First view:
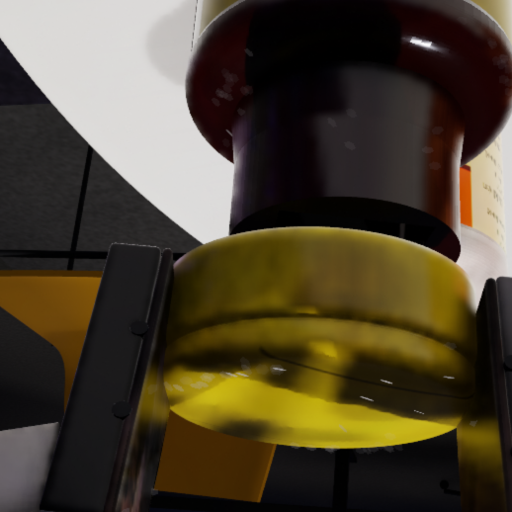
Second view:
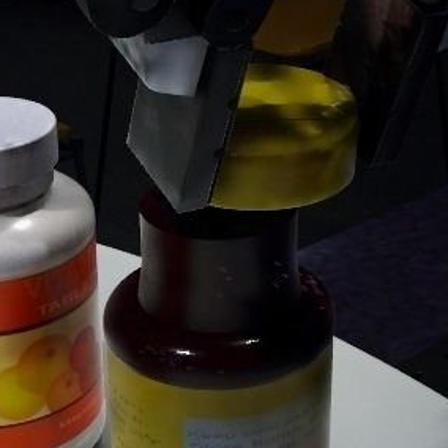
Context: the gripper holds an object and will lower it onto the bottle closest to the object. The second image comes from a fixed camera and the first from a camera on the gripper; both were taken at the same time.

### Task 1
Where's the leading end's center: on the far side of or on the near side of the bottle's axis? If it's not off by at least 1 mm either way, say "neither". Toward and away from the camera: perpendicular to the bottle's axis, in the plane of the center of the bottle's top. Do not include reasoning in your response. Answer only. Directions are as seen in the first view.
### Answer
Near side
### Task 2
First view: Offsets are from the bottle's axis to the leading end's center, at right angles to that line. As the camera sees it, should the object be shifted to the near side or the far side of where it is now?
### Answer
the far side
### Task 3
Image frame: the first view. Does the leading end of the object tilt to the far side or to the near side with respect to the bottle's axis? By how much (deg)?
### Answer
Far side, 1 deg
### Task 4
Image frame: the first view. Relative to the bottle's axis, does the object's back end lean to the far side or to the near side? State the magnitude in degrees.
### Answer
Near side, 1 deg
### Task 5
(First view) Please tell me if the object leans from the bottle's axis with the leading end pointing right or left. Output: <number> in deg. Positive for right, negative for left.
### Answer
0
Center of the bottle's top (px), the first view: [342, 251]
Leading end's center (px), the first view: [317, 298]
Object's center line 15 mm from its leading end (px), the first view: [312, 408]
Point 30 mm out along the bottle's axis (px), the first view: [335, 459]
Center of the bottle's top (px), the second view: [218, 204]
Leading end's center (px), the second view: [255, 165]
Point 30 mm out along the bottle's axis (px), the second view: [217, 66]
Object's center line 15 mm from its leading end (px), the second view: [256, 95]
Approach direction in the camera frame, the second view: [-0.02, 0.92, 0.40]
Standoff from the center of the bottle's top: 11 mm
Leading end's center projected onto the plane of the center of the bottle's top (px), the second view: [255, 214]
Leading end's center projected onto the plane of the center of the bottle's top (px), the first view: [320, 224]
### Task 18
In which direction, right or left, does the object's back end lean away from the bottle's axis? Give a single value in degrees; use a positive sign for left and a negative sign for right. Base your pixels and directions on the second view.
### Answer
0
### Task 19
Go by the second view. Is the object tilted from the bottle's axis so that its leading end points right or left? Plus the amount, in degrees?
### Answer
0 deg
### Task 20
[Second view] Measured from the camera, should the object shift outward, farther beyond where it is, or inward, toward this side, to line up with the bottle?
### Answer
Outward
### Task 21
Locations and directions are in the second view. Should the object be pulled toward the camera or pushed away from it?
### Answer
pushed
